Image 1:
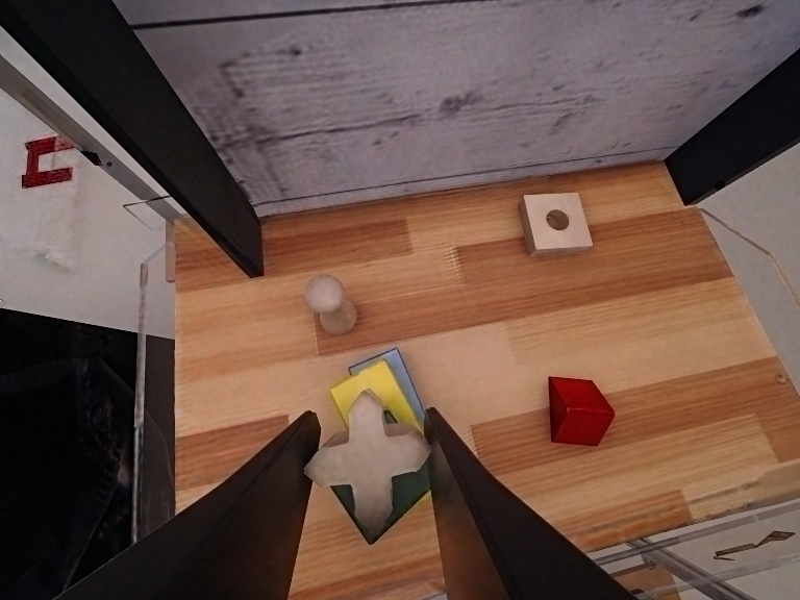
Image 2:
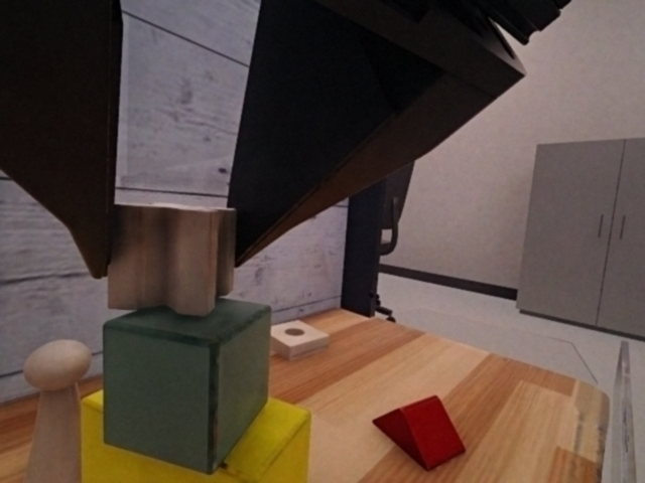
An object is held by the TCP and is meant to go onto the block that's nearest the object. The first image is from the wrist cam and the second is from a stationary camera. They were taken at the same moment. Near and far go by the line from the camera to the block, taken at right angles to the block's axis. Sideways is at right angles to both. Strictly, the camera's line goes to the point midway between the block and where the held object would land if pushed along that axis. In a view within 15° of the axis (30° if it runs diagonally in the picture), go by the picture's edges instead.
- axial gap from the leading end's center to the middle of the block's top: 1 mm
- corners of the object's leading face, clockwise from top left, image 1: (368, 387), (424, 431), (378, 499), (320, 450)
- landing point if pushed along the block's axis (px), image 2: (178, 301)
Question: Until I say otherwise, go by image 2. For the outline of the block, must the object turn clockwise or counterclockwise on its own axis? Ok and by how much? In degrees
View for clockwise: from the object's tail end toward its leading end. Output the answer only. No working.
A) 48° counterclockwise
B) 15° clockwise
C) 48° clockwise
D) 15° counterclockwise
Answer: B
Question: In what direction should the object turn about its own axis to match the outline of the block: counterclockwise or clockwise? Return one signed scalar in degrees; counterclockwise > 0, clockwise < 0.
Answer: -15
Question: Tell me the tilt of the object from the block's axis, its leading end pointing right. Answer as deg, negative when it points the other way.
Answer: 0
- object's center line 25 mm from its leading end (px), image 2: (180, 206)
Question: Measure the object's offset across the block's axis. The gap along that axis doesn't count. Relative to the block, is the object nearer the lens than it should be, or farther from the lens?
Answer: Farther
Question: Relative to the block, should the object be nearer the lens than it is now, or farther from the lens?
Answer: Nearer
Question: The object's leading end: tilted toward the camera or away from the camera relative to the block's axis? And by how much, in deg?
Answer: away, 2°
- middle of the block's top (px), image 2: (197, 311)
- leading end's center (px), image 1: (373, 440)
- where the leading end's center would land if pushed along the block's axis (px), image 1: (373, 440)
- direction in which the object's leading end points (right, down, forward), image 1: [-0.04, 0.25, 0.97]
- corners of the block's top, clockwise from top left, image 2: (99, 320), (186, 291), (273, 304), (215, 342)
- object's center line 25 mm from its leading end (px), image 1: (368, 459)
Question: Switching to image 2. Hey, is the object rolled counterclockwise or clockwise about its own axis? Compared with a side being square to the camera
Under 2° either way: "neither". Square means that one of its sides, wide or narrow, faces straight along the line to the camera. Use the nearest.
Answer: clockwise
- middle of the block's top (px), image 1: (379, 474)
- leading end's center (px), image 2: (178, 298)
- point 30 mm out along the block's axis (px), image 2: (201, 191)
